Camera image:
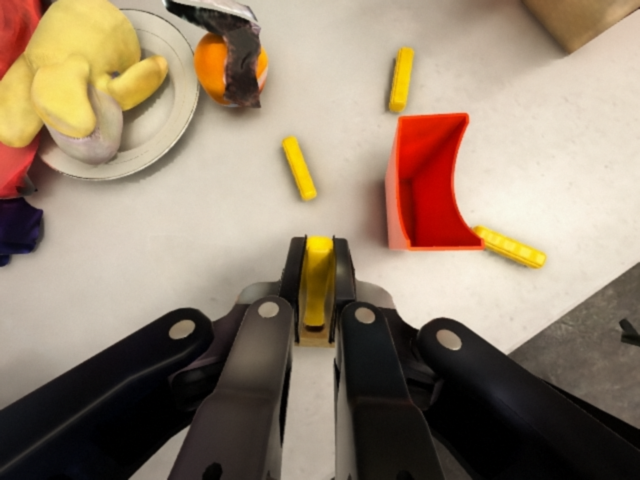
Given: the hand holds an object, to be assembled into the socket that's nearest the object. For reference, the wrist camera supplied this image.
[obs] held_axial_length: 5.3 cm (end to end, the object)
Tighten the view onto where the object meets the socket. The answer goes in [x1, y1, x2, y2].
[210, 220, 380, 390]
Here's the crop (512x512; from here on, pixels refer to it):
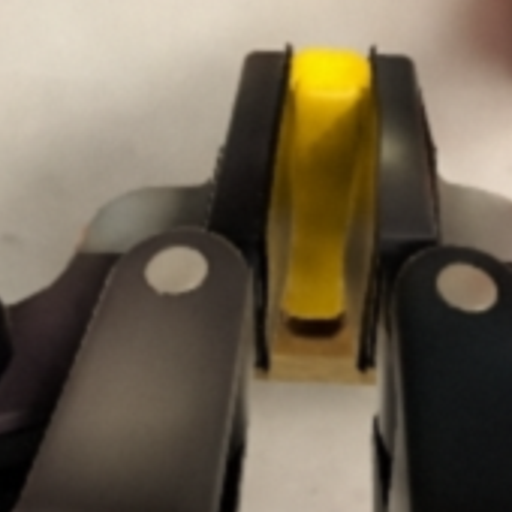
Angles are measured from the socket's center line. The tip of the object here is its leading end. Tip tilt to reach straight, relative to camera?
10.9° away from the camera.
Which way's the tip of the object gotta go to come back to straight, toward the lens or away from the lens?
Away
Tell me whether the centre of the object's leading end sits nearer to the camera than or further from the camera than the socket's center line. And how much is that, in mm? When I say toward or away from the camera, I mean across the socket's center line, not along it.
nearer, 10 mm
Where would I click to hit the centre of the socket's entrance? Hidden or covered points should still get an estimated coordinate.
[315, 310]
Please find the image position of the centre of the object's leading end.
[314, 298]
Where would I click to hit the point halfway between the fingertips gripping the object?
[326, 112]
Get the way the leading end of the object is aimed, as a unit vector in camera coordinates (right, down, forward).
[-0.05, 0.80, 0.60]
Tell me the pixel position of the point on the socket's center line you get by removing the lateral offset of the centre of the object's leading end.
[319, 247]
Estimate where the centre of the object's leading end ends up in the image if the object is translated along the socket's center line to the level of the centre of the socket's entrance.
[310, 356]
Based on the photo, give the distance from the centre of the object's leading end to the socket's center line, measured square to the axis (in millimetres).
10 mm
